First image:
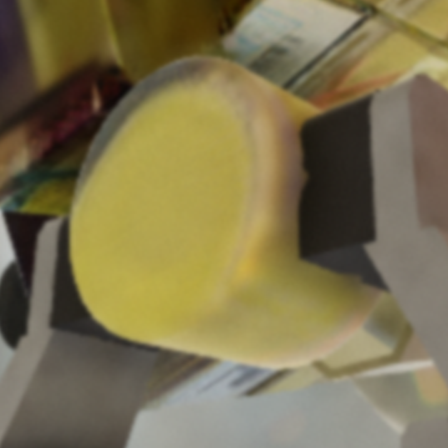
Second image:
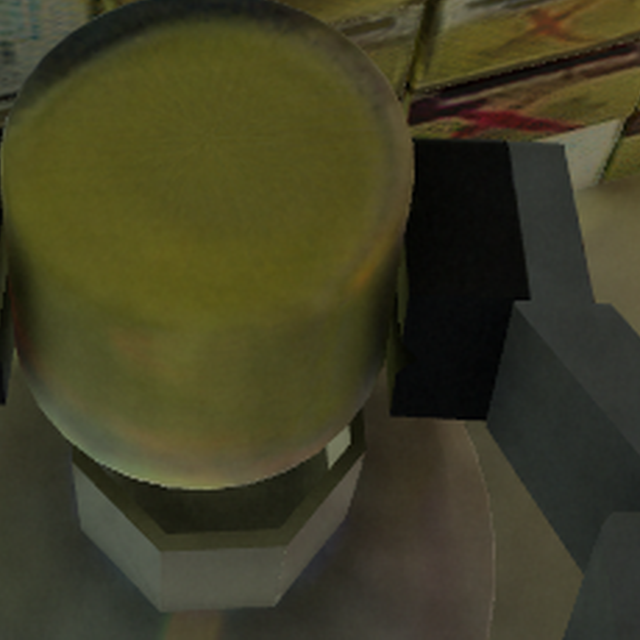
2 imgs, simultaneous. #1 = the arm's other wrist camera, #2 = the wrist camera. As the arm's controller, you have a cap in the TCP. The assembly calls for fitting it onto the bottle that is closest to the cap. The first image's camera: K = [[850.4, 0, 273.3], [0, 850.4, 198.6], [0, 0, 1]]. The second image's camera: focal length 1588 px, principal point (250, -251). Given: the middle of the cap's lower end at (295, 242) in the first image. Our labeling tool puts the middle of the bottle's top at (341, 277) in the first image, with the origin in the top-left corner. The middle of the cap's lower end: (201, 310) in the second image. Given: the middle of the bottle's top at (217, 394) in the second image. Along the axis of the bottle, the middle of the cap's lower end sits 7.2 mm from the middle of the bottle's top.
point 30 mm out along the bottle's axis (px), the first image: (189, 269)
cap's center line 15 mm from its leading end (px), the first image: (217, 213)
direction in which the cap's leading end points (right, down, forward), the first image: [0.64, 0.27, 0.72]
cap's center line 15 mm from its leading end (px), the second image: (205, 210)
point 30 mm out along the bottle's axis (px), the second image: (227, 259)
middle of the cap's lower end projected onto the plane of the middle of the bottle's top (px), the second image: (200, 340)
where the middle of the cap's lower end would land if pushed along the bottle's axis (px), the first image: (326, 245)

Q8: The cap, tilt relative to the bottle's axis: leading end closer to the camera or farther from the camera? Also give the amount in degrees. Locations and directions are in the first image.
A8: 3° closer

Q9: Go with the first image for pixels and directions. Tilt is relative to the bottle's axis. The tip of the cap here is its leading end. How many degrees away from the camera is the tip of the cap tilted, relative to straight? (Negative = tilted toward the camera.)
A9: -3°

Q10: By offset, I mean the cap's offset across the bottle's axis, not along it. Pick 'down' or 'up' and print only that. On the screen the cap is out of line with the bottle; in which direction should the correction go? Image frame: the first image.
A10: down

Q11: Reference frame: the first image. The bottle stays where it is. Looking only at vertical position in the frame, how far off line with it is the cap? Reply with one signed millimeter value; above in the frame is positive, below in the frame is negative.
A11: +4 mm

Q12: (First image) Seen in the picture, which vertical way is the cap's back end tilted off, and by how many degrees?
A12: Up, 10°

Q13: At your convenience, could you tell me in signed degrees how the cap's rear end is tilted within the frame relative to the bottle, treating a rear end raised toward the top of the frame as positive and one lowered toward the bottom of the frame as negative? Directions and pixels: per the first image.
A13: +10°

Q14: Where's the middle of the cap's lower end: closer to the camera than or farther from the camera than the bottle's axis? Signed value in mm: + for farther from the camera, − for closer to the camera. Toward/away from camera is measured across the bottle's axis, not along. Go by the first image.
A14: 3

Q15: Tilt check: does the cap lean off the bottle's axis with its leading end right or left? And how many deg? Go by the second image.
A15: 1° right
